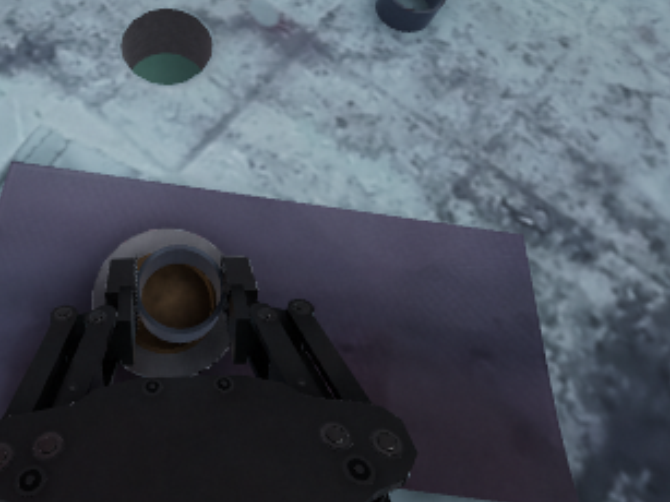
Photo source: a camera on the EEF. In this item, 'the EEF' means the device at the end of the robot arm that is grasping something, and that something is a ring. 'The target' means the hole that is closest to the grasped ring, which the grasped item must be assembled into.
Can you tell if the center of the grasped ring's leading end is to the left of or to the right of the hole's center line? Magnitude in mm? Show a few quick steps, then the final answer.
Lower end at [178, 299], hole at [166, 300]
Gap along the axis ≈ 3.9 mm
Pushed straight in, it lands at [178, 301]
Its miss has a component of 11.7 px to the right
Scale that way ≈ 2.81 px/mm
Offset = 11.7 / 2.81 = 4.2 mm
Answer: right, 4.2 mm
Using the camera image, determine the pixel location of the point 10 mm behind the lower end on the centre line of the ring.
[179, 291]
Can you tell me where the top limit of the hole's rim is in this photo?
[166, 255]
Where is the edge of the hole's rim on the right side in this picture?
[213, 300]
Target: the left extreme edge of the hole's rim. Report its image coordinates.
[120, 300]
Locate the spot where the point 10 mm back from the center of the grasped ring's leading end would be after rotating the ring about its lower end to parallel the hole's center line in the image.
[179, 294]
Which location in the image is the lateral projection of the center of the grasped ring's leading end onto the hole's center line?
[167, 298]
